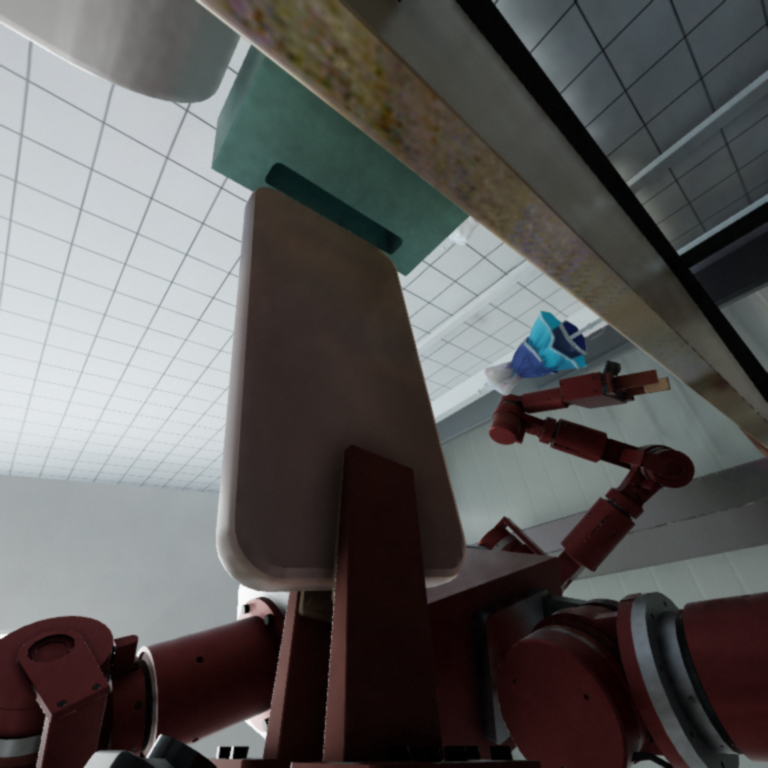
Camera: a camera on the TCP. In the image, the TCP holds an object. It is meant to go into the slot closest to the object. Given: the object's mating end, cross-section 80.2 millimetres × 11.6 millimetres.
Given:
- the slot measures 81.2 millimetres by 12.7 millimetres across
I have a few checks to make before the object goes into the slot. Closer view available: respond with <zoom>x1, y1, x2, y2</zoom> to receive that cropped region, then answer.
<zoom>30, 80, 490, 540</zoom>
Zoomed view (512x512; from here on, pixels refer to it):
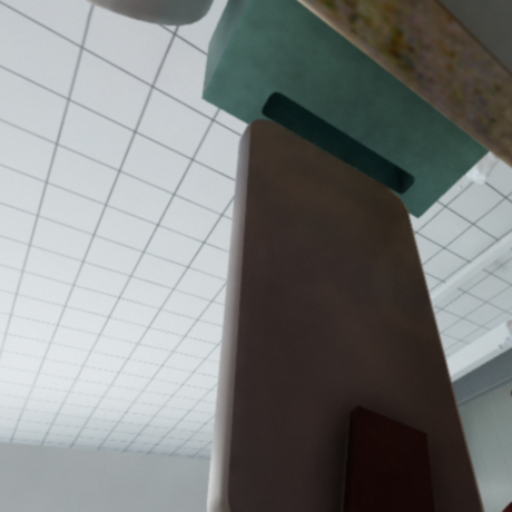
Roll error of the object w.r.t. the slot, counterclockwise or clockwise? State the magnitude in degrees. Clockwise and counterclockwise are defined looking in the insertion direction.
Counterclockwise, 1.4°
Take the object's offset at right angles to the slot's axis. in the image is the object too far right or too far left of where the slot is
too far left
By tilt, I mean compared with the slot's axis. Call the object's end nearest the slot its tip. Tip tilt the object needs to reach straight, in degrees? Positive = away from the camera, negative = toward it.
-4.0°
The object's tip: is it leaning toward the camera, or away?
away
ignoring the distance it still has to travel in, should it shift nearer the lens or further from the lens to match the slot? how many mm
further from the lens, 2.9 mm
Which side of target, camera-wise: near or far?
Near.
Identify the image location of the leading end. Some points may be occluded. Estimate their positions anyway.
(330, 165)
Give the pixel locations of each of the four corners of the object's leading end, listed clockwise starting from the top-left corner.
(267, 116), (394, 189), (380, 205), (255, 137)
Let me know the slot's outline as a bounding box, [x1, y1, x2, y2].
[259, 88, 418, 195]
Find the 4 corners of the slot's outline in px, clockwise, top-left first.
(273, 88), (418, 179), (402, 195), (259, 112)
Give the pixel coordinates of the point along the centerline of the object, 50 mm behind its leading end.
(338, 241)
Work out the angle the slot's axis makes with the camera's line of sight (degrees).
36.0°
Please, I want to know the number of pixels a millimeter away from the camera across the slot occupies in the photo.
1.9
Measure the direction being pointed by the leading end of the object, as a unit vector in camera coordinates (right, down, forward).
[-0.15, -0.81, 0.57]
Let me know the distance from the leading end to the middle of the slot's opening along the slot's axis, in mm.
14.2 mm
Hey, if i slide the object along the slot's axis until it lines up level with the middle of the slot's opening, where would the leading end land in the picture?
(328, 145)
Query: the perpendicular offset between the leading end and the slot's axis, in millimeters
8.9 mm
